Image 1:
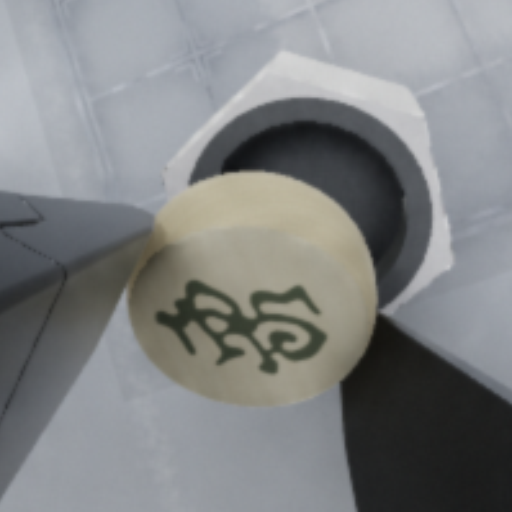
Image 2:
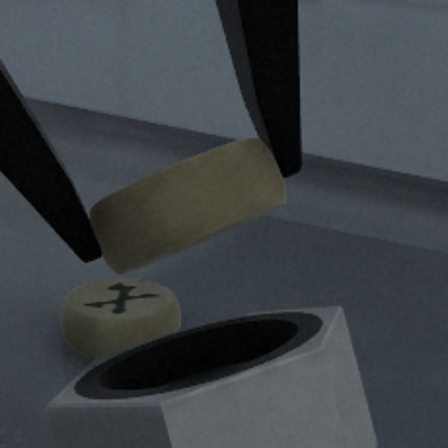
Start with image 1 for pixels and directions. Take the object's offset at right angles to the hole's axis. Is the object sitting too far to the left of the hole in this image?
Yes
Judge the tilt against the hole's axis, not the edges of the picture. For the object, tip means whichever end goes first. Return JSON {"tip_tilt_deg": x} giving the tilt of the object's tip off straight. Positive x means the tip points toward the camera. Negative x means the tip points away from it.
{"tip_tilt_deg": 12}
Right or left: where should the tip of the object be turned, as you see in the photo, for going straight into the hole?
right
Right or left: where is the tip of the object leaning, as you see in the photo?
left
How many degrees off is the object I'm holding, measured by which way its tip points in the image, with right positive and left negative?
-4°
